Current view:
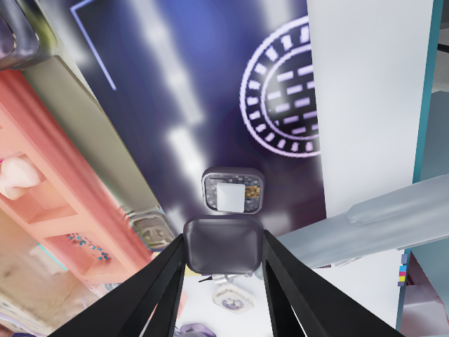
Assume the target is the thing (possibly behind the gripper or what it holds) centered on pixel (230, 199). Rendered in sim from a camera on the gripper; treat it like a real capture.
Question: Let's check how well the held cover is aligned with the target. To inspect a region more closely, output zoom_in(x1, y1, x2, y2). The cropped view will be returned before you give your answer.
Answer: zoom_in(150, 140, 280, 270)
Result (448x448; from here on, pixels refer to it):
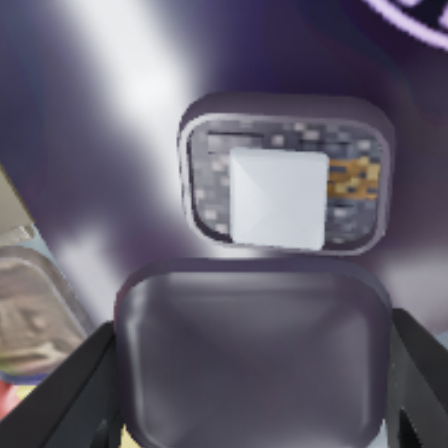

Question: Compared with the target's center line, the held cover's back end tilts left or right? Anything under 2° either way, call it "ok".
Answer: right

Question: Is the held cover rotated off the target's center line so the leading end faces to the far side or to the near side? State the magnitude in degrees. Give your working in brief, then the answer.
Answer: If it were straight, the held cover would be seen about 52° from end-on
It's seen about 37° from end-on
Its back end leans 52 - 37 = 15° to the near side, so its leading end points to the far side
Answer: far side, 15°

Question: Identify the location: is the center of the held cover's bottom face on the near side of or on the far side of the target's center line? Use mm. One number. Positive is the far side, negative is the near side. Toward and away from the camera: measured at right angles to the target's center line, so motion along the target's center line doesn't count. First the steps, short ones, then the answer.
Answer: Leading end at [253, 357], target at [277, 205]
Gap along the axis ≈ 38.7 mm
Pushed straight on, it lands at [277, 203]
Its miss has a component of 1.7 px to the near side
Scale that way ≈ 3.76 px/mm
Offset = 1.7 / 3.76 = 0.5 mm
Answer: -0.5

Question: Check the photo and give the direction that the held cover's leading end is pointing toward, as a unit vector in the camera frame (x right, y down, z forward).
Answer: [0.01, -0.27, 0.96]

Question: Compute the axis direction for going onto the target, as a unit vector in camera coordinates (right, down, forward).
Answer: [0.13, -0.49, 0.86]

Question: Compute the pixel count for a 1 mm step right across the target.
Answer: 4.8
